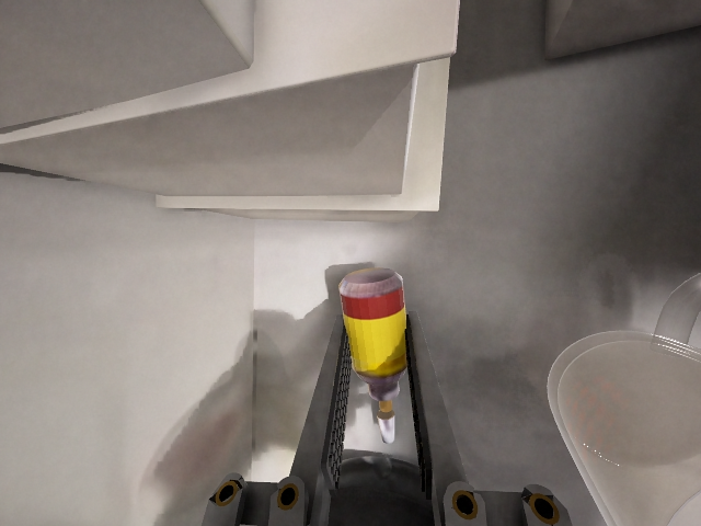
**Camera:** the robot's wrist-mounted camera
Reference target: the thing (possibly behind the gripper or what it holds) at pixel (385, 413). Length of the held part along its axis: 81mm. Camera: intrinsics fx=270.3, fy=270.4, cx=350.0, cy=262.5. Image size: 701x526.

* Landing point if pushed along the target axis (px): (387,418)
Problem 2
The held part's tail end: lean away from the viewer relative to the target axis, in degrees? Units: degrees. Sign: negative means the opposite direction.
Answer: -7
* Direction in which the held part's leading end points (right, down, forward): [0.14, 0.96, 0.23]
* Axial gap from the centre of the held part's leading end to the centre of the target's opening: 7 mm
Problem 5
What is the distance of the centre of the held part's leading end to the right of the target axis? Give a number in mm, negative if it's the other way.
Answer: 1
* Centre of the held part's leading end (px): (386,407)
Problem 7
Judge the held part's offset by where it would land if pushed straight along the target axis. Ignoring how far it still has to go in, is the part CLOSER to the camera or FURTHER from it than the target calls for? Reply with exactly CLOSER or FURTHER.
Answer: CLOSER
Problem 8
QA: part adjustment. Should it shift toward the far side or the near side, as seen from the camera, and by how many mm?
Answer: Far side, 4 mm
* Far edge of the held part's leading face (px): (385,402)
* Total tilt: 7°
